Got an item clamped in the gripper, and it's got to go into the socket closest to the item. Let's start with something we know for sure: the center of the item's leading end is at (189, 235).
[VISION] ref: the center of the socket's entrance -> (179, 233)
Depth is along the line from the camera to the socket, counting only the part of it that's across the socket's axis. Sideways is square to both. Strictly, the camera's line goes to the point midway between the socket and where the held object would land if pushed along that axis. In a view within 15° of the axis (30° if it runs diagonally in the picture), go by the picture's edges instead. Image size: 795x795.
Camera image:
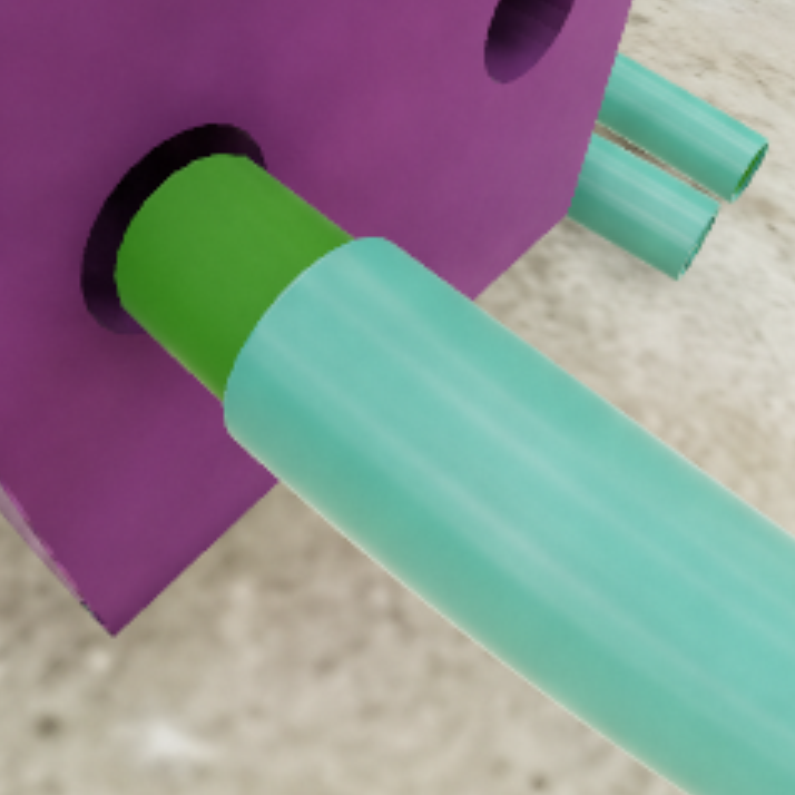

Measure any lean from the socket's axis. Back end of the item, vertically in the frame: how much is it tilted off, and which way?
2°, down
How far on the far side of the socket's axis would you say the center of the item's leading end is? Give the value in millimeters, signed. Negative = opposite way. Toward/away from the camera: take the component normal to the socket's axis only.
-2
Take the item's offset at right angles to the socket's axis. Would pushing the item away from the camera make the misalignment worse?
No
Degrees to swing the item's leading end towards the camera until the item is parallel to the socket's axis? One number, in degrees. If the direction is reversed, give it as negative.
-2
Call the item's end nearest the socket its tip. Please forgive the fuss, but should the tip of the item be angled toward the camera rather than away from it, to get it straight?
No
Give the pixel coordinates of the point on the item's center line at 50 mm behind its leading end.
(591, 558)
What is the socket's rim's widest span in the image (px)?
243 px
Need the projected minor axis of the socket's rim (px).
142 px
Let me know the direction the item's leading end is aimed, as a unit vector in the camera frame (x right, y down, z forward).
[-0.79, -0.57, 0.23]
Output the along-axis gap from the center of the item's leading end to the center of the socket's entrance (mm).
2 mm
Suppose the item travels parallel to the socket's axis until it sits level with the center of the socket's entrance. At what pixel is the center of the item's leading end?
(174, 223)
